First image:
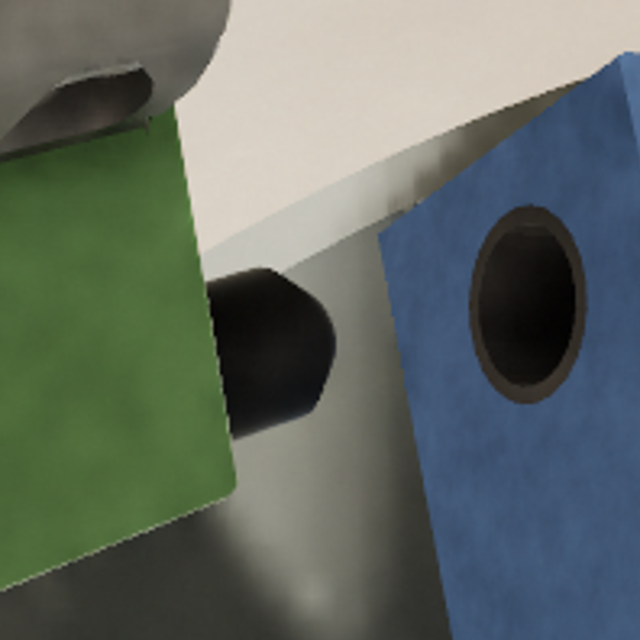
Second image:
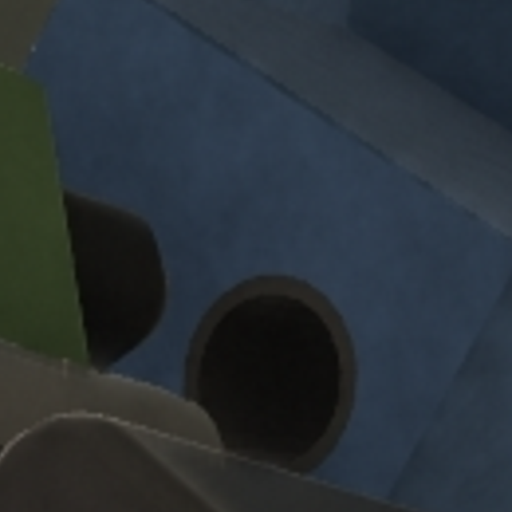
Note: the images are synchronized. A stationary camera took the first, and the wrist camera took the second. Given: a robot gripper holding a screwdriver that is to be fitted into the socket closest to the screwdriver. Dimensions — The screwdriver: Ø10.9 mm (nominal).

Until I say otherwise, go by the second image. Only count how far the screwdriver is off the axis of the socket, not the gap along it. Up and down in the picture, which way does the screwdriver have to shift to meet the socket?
Down
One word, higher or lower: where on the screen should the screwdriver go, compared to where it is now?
lower
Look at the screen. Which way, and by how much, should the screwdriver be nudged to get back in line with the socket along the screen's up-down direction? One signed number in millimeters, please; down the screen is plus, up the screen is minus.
+4.1 mm
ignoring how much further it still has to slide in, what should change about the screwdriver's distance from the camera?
make it farther
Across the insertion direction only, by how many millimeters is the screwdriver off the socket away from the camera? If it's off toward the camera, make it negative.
-0.9 mm
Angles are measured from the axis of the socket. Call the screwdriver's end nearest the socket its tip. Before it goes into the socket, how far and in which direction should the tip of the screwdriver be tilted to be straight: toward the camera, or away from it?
14° away from the camera
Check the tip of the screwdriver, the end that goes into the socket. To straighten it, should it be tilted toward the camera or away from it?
Away from it
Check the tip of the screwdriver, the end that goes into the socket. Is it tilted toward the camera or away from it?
Toward the camera
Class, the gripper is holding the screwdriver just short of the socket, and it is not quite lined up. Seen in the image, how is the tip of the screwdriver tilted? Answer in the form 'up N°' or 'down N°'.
down 8°
